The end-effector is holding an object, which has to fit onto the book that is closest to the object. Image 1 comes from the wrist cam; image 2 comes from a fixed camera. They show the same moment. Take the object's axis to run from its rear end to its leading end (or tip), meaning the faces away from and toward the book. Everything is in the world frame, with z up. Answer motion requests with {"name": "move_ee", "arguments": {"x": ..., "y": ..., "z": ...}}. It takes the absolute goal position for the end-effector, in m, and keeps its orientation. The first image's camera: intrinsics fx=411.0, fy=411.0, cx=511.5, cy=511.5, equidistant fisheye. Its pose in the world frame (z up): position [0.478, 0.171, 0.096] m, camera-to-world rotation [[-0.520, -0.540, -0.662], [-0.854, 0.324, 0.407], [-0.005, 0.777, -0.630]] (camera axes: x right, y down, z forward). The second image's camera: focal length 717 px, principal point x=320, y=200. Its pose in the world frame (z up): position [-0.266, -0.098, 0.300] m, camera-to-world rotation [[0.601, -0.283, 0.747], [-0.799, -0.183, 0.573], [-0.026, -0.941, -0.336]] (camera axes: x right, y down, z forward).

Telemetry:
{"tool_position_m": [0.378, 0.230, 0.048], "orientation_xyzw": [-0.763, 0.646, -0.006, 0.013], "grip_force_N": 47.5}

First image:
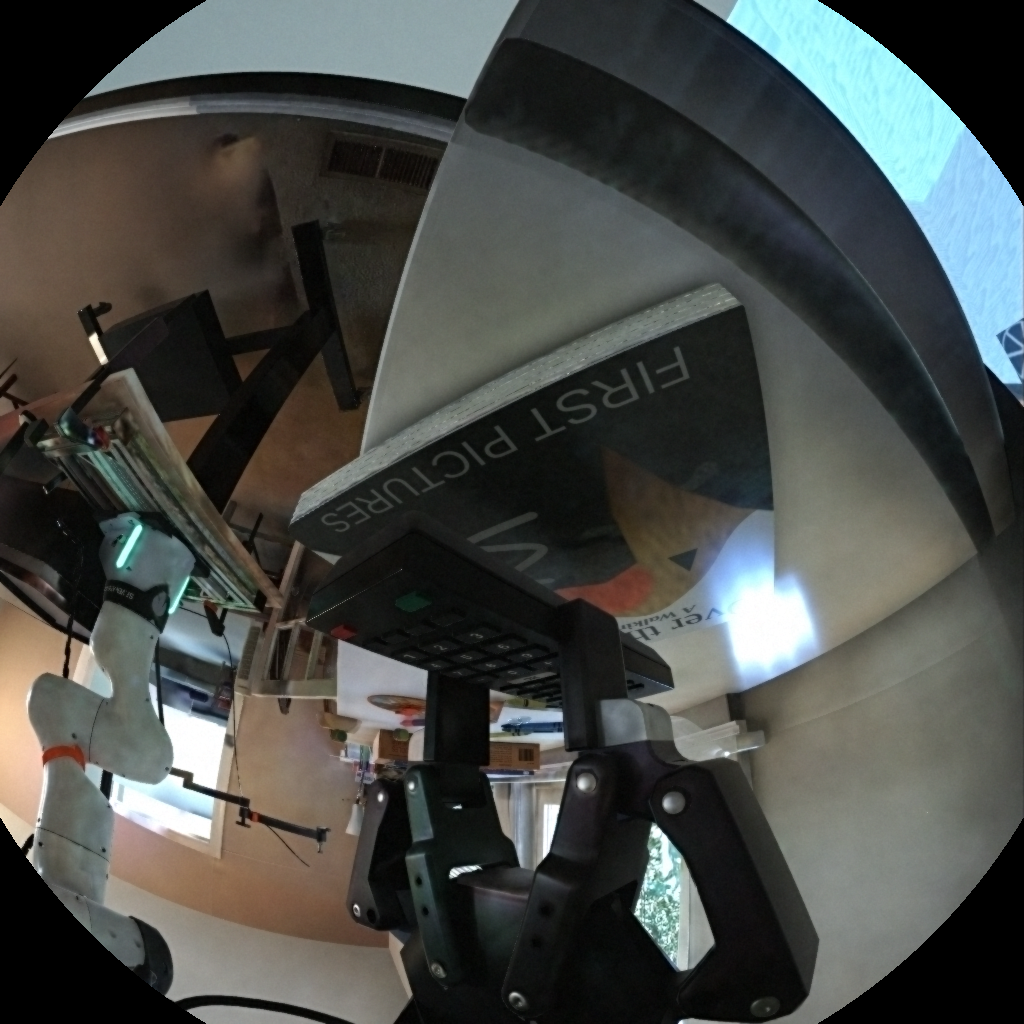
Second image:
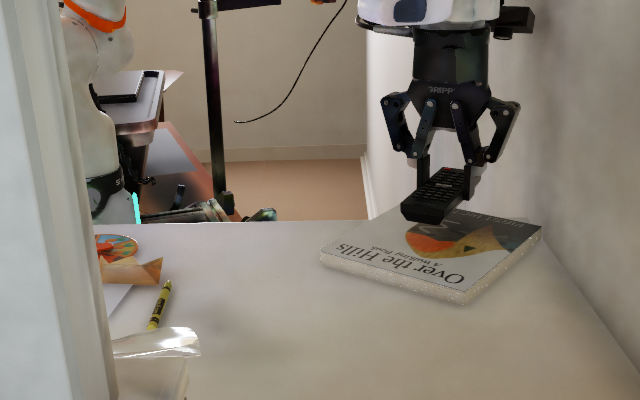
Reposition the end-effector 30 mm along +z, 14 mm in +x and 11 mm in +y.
{"name": "move_ee", "arguments": {"x": 0.392, "y": 0.241, "z": 0.078}}
